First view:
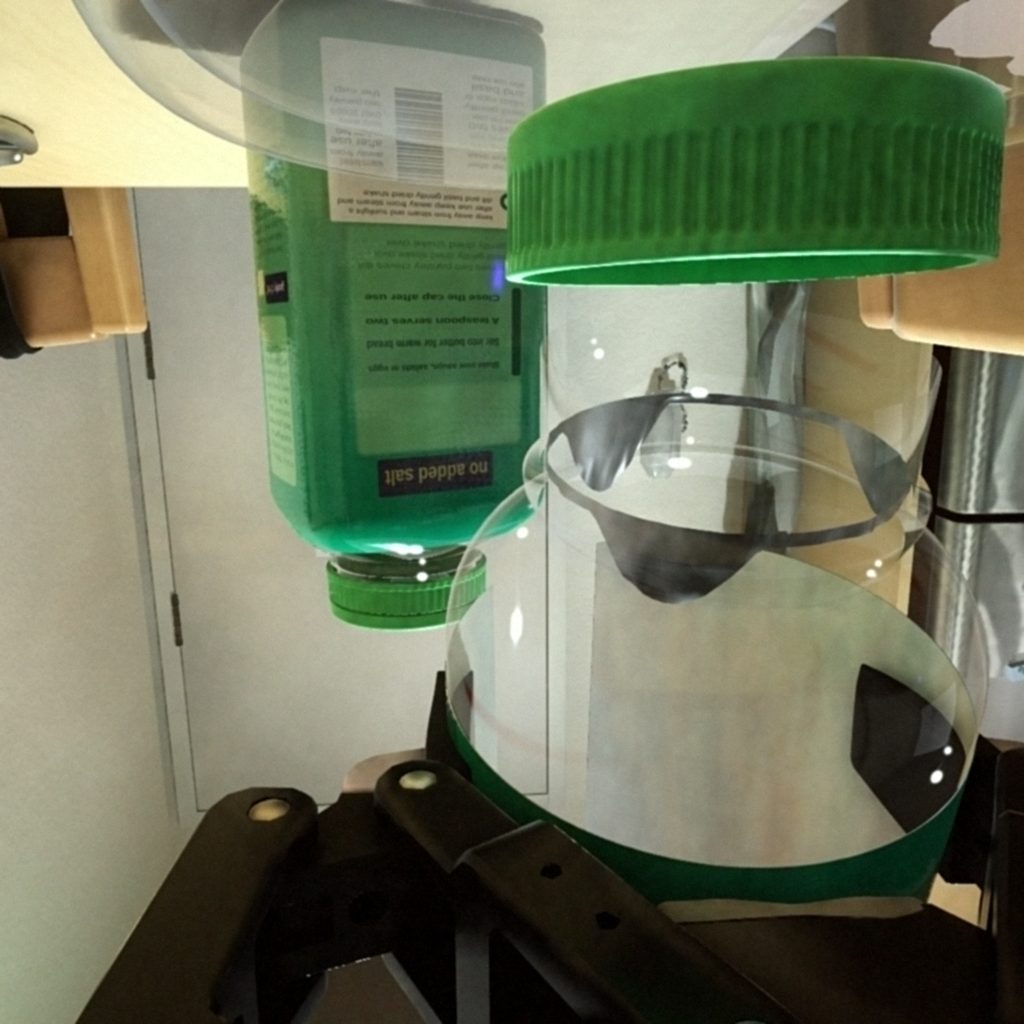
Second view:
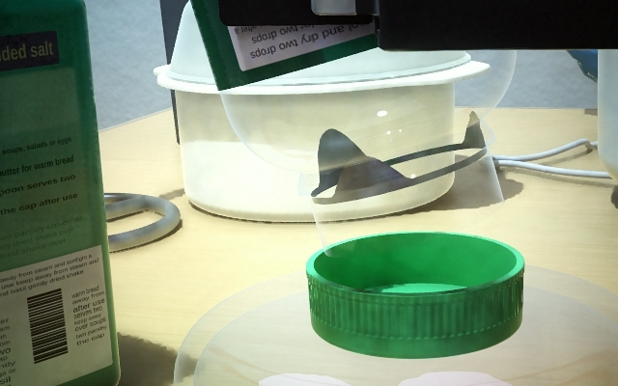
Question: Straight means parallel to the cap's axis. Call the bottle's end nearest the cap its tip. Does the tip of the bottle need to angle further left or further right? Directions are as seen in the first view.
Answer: Further left
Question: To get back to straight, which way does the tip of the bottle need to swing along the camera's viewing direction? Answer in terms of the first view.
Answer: Away from the camera
